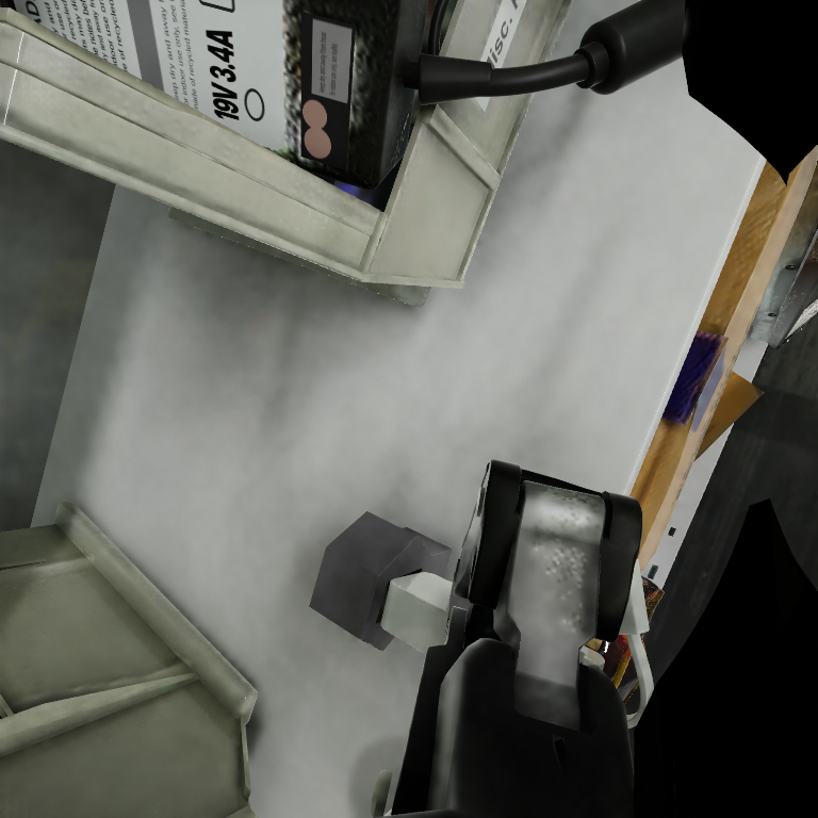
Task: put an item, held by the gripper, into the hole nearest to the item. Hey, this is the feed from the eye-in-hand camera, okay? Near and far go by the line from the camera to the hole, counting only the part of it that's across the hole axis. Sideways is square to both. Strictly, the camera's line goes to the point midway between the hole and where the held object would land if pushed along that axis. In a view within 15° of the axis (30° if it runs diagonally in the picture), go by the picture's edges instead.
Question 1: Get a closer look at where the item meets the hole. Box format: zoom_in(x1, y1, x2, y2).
zoom_in(310, 510, 470, 670)
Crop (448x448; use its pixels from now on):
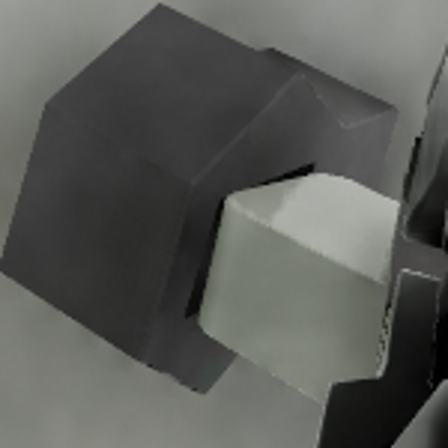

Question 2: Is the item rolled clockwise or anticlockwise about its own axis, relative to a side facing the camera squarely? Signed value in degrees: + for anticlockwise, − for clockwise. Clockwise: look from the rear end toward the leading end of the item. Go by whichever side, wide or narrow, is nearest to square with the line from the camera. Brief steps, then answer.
Across its leading end, its midline runs from (245, 300) to (272, 180)
Square to the camera, that would run from (230, 300) to (287, 182)
So it's rolled about 25° anticlockwise
Answer: 25

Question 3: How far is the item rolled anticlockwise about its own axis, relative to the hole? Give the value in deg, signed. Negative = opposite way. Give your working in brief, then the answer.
Across its leading end, its midline runs from (245, 300) to (272, 180)
Matched to the hole, that would run from (246, 300) to (272, 181)
So it's rolled about 0°
Answer: 0

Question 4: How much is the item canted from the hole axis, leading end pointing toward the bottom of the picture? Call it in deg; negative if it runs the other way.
1

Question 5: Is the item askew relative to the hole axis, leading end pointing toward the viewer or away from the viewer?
away

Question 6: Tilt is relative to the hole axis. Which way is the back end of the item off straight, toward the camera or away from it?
Toward the camera, by 9°.

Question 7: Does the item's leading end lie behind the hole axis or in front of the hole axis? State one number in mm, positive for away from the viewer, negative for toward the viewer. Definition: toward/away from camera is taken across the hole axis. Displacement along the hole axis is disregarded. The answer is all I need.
-13.3

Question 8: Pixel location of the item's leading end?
(259, 240)

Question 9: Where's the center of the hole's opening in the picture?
(253, 236)

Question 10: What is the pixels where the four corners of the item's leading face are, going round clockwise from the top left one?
(216, 193), (323, 169), (298, 284), (188, 318)

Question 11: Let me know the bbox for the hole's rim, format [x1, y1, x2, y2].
[183, 161, 316, 320]

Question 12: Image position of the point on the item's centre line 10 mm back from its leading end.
(319, 273)

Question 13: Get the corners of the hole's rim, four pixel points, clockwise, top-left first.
(219, 199), (316, 161), (283, 270), (183, 320)

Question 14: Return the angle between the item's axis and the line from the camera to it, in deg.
58

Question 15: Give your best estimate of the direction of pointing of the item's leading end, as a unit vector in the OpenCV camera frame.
[-0.76, -0.19, 0.62]

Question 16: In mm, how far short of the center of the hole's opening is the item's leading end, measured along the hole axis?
6.7 mm

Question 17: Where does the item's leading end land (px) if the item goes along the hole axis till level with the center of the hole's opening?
(217, 217)
